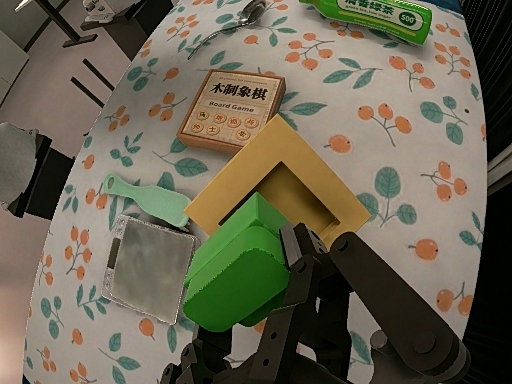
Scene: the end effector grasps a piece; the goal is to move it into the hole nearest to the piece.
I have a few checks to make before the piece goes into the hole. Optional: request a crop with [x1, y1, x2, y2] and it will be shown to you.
[150, 80, 450, 380]
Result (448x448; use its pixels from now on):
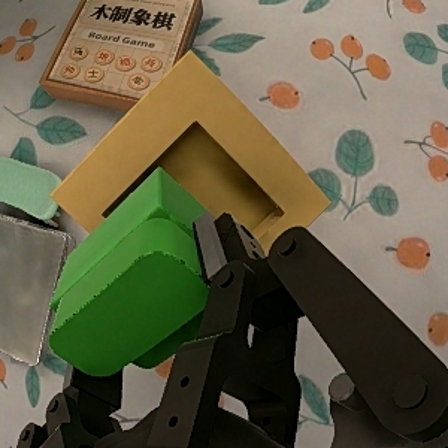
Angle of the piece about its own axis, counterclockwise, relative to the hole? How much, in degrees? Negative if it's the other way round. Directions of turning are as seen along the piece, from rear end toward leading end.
1
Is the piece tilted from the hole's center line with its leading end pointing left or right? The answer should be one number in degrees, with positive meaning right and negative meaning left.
0
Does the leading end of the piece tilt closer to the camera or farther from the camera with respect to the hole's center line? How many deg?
7 degrees closer
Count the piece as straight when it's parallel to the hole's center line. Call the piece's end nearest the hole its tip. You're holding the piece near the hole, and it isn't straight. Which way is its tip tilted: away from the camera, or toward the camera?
toward
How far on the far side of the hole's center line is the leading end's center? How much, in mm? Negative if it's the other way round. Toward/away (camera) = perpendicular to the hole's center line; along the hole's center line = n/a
11.7
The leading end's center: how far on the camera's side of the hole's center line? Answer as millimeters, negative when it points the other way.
-11.7
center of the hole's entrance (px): [194, 214]
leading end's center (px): [161, 256]
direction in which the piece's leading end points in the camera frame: [0.00, -0.32, 0.95]
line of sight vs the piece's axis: 32 degrees
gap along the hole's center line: 20.1 mm
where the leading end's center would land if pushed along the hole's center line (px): [161, 239]
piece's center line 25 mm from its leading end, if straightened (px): [161, 283]
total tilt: 7 degrees
